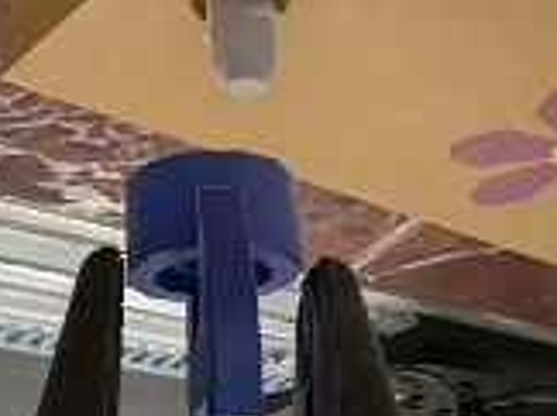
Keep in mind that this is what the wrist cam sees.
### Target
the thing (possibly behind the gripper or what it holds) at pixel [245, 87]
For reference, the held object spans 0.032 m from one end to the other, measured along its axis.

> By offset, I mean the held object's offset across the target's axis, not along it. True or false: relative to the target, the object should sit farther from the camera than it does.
True

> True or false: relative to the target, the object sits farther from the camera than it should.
False

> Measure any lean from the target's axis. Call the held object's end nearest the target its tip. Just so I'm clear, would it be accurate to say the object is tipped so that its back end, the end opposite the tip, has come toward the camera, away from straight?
No

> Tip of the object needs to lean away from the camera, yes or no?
Yes

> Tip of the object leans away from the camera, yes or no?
No

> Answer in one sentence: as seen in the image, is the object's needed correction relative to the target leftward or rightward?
Its needed correction is rightward.
